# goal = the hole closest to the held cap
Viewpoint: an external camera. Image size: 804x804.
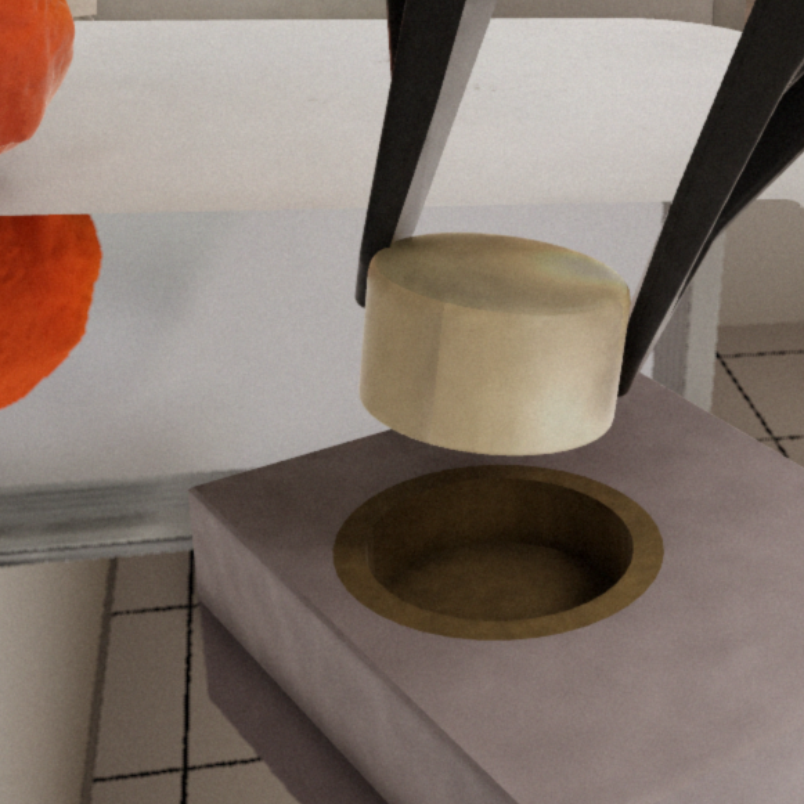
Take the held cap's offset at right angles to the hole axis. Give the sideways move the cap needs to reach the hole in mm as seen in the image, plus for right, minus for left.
+1.6 mm

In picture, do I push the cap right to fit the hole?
Yes

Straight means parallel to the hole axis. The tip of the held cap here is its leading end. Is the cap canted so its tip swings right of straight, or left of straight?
Left

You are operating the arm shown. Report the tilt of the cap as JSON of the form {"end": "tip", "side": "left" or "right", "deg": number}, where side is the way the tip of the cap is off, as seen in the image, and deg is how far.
{"end": "tip", "side": "left", "deg": 5.9}

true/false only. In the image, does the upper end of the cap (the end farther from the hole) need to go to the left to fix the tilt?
true

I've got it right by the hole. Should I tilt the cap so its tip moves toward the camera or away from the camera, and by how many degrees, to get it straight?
Tip away from the camera, 4.3°

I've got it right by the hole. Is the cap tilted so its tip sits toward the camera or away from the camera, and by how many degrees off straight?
Tip toward the camera, 4.3°

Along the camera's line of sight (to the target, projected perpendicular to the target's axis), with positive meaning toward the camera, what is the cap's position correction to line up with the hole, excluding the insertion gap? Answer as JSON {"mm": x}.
{"mm": -1.0}
